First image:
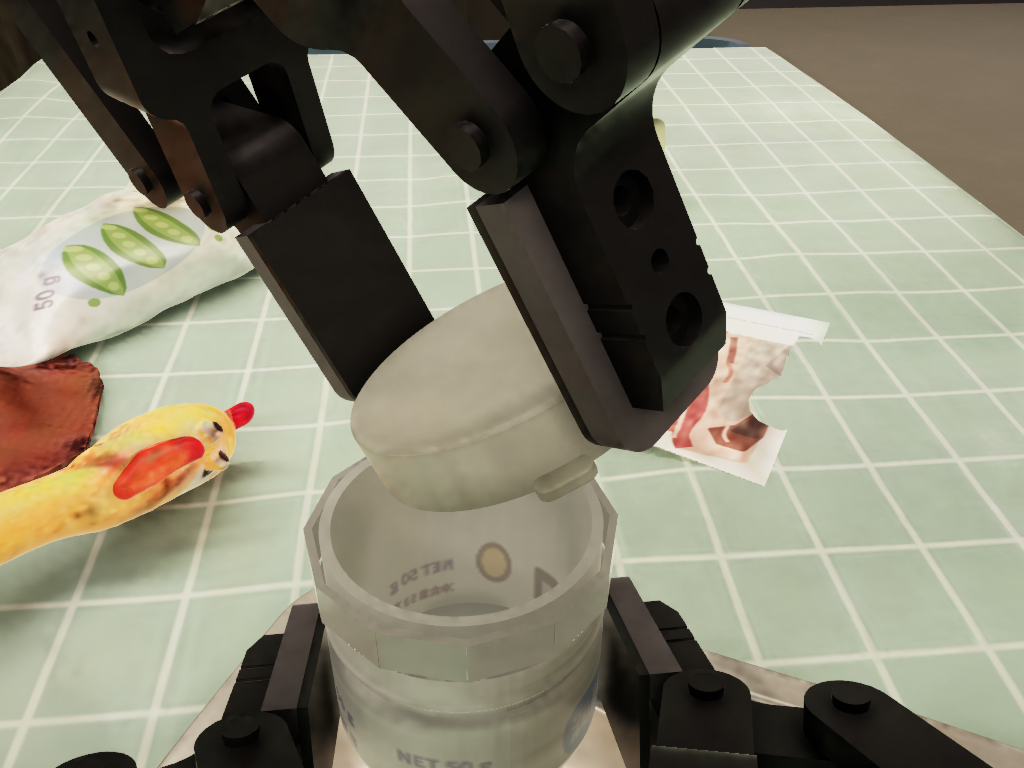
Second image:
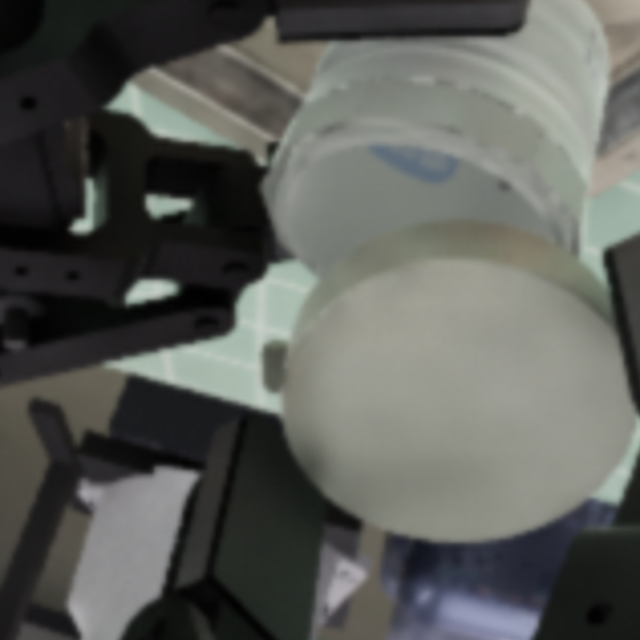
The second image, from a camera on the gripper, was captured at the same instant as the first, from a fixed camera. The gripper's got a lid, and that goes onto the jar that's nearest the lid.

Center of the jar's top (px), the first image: (462, 514)
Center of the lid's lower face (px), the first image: (528, 407)
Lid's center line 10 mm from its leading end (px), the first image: (502, 357)
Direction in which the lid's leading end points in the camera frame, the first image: [0.43, 0.80, 0.42]
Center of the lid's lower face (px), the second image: (446, 369)
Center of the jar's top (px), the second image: (418, 240)
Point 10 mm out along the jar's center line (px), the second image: (401, 292)
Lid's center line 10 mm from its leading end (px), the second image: (446, 409)
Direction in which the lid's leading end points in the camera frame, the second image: [0.00, -0.61, 0.79]
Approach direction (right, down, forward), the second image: [0.23, -0.85, 0.47]
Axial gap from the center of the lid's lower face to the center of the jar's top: 14 mm
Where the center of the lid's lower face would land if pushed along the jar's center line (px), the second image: (465, 296)
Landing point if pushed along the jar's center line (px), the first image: (527, 473)
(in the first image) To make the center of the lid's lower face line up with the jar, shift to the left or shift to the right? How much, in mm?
11 mm left
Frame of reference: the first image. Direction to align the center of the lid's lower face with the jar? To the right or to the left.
Left
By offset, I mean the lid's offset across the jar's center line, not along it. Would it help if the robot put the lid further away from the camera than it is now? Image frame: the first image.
No
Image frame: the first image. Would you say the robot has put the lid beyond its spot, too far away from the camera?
Yes
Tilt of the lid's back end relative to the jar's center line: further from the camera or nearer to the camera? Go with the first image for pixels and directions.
Further
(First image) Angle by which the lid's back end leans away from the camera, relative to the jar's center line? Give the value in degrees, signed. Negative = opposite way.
8
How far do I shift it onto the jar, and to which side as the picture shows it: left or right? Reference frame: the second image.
10 mm to the left
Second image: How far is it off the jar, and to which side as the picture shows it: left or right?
10 mm to the right
